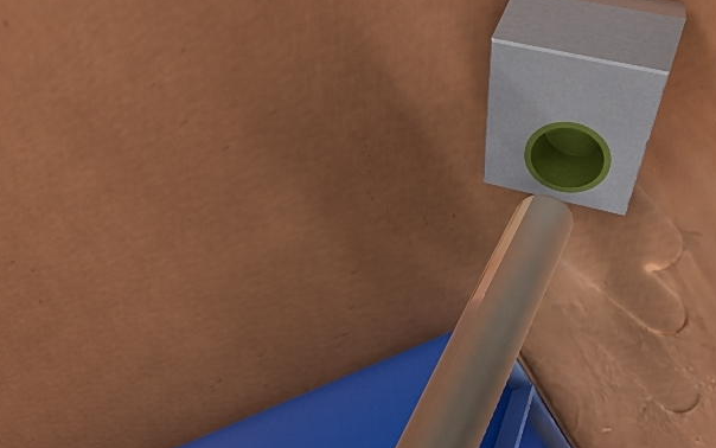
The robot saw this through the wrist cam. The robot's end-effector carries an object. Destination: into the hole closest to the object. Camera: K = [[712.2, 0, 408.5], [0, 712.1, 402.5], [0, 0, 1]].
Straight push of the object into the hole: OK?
No. Swing the object's rear end 3° right and 5° to the far side, pivoting on its leading end. Then guide it straight in.
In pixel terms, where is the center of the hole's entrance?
(566, 159)
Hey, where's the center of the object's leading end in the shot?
(545, 216)
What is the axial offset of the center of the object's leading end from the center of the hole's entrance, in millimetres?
23.4 mm
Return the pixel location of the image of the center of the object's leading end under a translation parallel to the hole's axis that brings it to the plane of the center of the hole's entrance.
(565, 163)
